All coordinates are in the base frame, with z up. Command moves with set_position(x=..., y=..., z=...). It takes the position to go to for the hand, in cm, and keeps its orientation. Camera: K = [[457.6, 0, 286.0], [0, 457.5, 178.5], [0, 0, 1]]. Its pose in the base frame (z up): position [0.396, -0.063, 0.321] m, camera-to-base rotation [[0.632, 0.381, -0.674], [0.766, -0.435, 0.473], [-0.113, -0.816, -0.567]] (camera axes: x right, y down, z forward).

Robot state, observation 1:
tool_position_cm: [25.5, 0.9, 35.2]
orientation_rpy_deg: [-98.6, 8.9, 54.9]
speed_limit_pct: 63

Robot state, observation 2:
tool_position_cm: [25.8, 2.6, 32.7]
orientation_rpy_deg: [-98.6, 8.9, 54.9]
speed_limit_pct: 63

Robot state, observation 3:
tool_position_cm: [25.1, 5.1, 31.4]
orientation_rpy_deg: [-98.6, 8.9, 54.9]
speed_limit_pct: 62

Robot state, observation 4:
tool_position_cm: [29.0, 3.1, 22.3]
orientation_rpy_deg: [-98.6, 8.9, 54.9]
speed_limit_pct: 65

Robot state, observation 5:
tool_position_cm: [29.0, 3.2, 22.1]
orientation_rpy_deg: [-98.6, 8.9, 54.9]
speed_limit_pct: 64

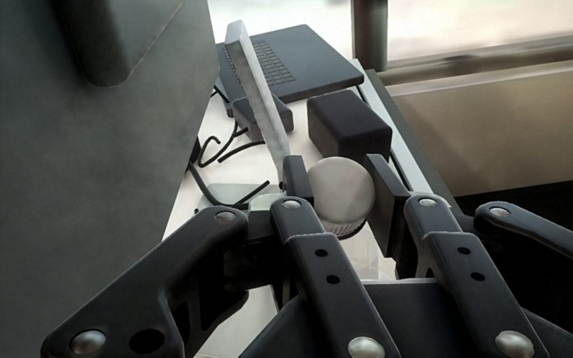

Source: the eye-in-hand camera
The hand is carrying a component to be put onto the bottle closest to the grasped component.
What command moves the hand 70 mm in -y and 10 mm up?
set_position(x=29.0, y=-3.8, z=23.1)
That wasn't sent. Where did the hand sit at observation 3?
[25.1, 5.1, 31.4]
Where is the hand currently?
[29.0, 3.2, 22.1]
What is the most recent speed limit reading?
64%
